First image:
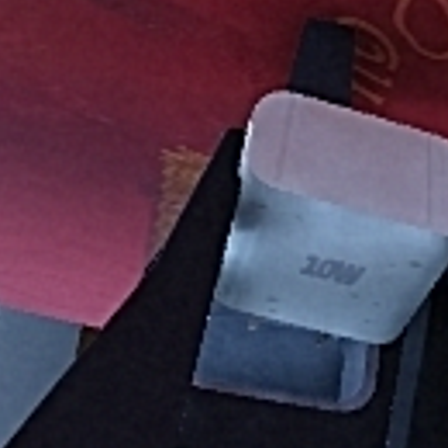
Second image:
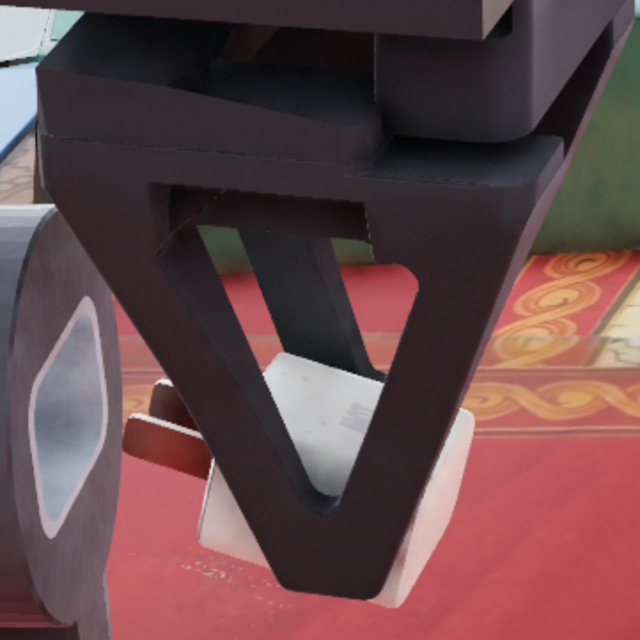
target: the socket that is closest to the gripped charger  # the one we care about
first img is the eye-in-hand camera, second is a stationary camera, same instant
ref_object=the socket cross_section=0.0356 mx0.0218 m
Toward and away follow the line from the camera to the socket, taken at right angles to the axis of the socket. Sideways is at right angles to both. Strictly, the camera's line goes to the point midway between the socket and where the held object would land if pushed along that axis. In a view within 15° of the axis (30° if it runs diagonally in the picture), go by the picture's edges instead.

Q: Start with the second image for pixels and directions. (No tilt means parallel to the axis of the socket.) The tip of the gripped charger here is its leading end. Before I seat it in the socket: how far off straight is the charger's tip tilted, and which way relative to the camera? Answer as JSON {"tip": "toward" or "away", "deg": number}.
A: {"tip": "toward", "deg": 3}
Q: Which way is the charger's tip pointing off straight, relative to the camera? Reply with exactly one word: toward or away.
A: toward
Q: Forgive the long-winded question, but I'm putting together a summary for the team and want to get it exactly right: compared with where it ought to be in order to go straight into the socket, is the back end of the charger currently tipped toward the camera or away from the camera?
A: Away
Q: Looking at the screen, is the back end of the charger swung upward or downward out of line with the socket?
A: downward
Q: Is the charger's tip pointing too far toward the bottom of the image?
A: No
